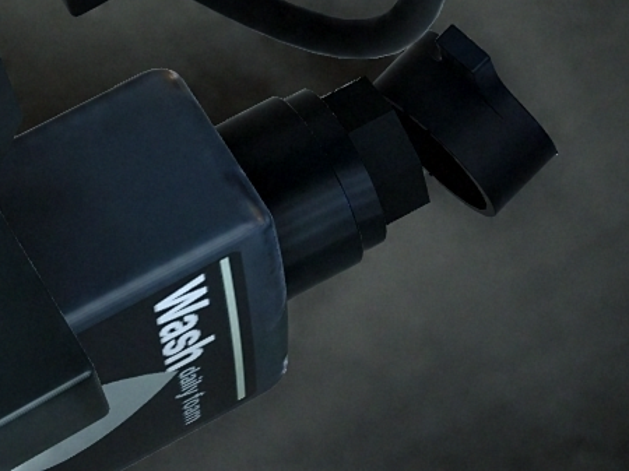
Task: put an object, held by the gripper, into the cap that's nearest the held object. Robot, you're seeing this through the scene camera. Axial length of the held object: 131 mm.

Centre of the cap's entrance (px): [429, 154]
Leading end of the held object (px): [391, 141]
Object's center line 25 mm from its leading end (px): [259, 210]
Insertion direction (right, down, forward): [0.69, -0.70, 0.21]
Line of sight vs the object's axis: 76 degrees
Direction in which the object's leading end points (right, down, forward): [0.85, -0.45, 0.27]
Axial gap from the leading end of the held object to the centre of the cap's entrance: 4.7 mm
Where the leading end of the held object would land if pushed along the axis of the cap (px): [410, 121]
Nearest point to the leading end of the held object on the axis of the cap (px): [410, 173]
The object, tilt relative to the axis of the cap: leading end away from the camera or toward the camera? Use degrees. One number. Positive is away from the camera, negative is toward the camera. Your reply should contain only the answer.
4
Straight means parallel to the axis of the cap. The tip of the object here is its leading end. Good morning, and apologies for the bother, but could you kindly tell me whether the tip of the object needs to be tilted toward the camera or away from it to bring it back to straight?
Toward
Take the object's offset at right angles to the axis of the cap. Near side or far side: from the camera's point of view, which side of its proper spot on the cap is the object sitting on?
Near side
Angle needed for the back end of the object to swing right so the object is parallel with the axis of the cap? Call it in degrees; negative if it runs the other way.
17
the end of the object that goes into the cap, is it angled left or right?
right
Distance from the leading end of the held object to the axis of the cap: 11.0 mm
